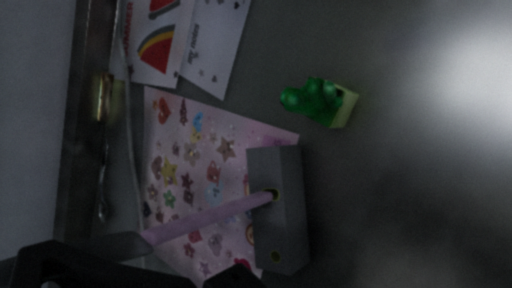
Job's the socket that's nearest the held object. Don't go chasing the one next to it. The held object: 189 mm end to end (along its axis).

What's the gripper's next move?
Tilt the held object's back end 2.5° to the near side, pivoting on its leading end. Move the held object 1.9 mm to the near side. Then guide it straight in.
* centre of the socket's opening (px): (270, 194)
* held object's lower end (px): (267, 195)
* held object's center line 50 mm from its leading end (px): (222, 211)
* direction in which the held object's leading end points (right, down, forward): [0.63, -0.09, 0.77]
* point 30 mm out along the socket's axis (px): (246, 201)
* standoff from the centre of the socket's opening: 1.9 mm
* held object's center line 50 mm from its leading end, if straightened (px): (224, 208)
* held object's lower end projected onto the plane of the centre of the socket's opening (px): (268, 195)
